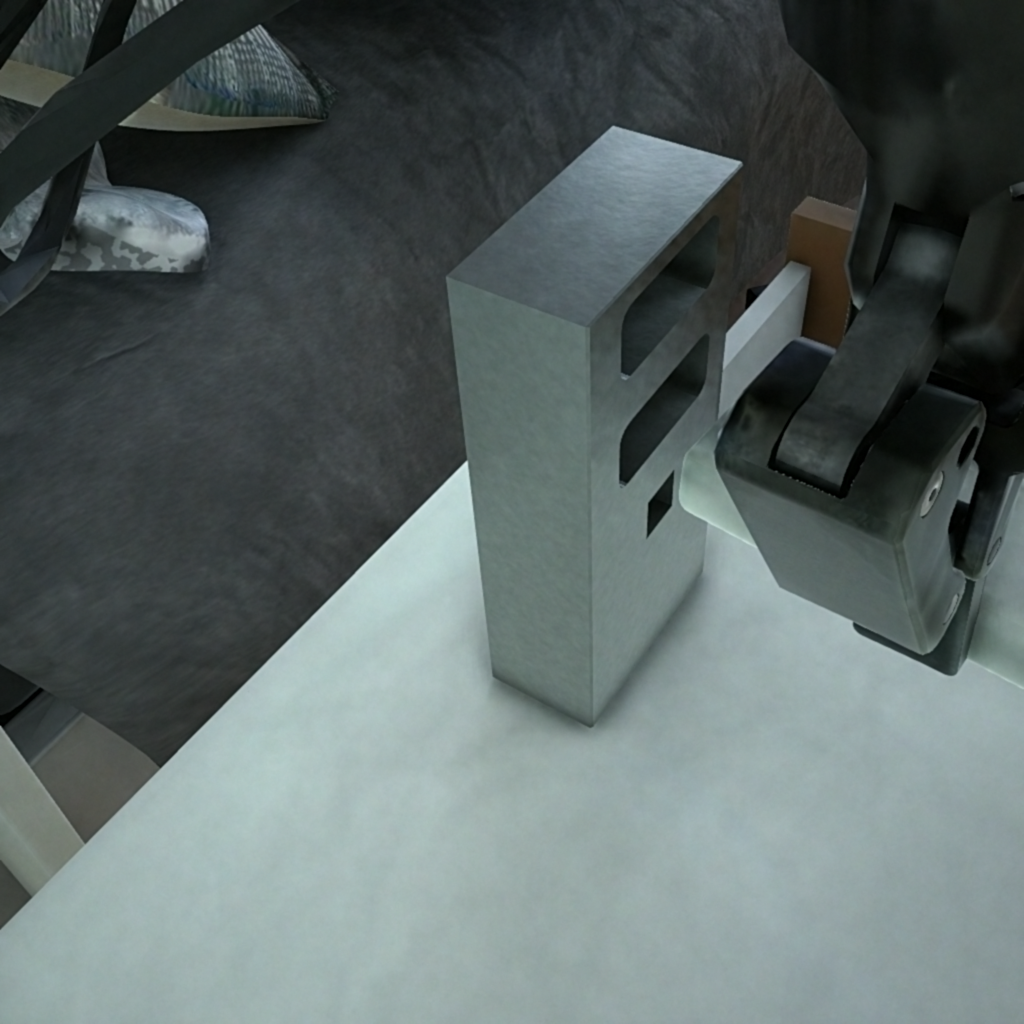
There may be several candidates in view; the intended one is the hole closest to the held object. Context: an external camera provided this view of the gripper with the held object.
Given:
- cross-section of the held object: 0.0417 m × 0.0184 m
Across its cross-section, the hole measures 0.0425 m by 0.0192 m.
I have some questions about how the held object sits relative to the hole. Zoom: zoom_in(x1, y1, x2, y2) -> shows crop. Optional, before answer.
zoom_in(464, 190, 1024, 750)
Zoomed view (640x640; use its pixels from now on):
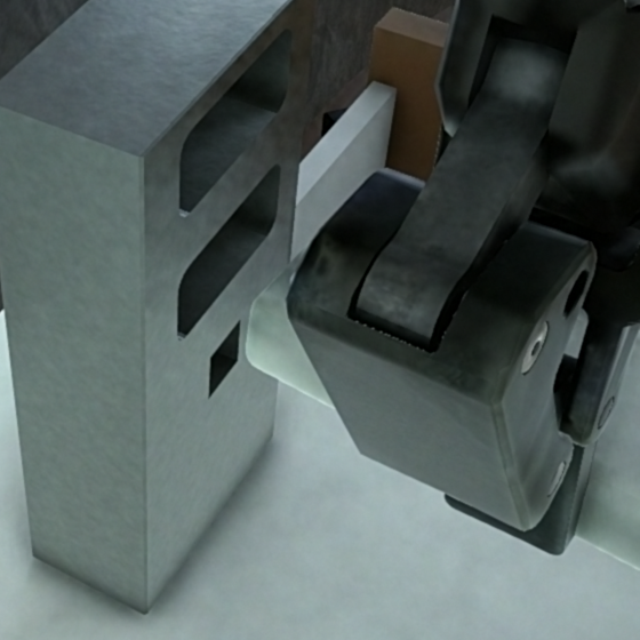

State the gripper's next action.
Tilt the held object's back end 5° up in the image, pivoting on its leading end. Shift the held object 0.6 mm down in the image and 1.8 mm away from the camera. Then slide it straight in.
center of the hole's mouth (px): [230, 250]
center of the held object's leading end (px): [297, 273]
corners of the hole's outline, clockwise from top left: [281, 155], [275, 225], [176, 348], [178, 278]
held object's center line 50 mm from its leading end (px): [535, 389]
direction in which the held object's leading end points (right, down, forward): [-0.79, -0.45, 0.42]

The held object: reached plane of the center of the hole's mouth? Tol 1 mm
no
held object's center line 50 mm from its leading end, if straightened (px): [546, 368]
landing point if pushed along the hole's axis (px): [228, 246]
